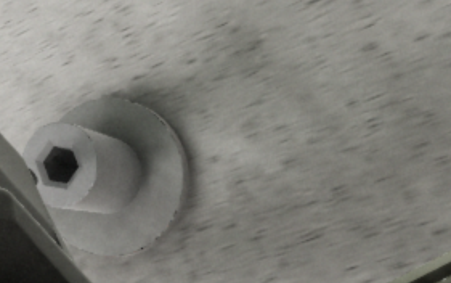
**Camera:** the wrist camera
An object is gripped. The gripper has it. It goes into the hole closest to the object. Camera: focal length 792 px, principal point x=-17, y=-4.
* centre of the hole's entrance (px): x=58, y=163
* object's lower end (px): x=32, y=180
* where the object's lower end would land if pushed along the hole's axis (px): x=57, y=184
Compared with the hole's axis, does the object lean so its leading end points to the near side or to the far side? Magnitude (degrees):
Hard to tell from this view: probably between 19° to the near side and 14° to the far side. A closer look or another angle would help.
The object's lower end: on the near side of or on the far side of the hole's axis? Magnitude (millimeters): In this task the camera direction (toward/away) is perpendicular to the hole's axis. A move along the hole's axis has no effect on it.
near side, 1 mm
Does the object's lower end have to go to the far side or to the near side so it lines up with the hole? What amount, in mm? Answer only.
far side, 1 mm
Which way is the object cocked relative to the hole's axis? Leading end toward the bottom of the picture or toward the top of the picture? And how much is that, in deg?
Unclear from this view: probably between 16° up and 17° down. A closer look or another angle would help.
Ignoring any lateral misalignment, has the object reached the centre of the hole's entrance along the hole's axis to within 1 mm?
no
